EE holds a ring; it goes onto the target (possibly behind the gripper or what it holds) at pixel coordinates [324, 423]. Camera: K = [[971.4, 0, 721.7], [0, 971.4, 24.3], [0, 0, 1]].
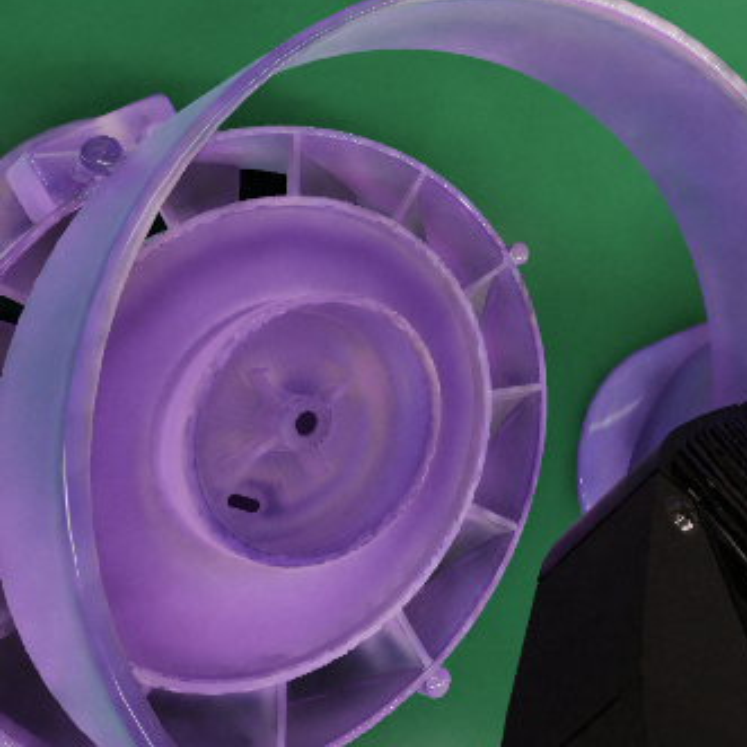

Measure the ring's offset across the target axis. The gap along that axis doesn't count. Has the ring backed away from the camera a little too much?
Yes

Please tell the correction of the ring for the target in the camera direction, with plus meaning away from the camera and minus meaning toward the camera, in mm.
-5 mm

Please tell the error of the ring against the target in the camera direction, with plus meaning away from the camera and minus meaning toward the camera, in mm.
+5 mm

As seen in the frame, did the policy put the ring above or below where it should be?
Above

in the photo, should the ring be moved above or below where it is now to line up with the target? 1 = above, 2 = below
2

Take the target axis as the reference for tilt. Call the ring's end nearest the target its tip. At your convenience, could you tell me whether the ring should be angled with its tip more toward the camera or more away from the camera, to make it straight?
Toward

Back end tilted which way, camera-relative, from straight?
Toward the camera.

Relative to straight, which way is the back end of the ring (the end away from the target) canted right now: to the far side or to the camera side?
Camera side
